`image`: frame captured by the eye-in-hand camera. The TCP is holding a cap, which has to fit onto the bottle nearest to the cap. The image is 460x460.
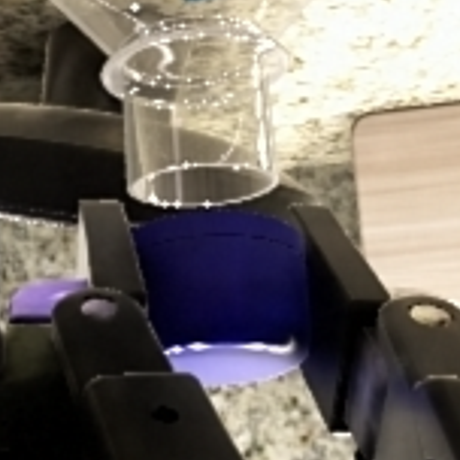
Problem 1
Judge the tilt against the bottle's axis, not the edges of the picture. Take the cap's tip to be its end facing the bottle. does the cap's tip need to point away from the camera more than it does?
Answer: no
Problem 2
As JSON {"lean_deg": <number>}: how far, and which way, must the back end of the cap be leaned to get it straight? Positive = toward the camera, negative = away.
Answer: {"lean_deg": -9}
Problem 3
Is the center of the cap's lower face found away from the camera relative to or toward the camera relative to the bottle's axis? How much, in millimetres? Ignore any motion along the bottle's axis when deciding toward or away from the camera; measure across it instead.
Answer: toward, 2 mm
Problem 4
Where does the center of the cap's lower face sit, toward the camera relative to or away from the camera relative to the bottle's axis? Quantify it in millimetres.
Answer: toward, 2 mm
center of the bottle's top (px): (202, 185)
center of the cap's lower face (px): (208, 247)
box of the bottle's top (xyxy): [127, 161, 280, 206]
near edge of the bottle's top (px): (200, 162)
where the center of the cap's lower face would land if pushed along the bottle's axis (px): (203, 182)
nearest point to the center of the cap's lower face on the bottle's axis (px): (206, 249)
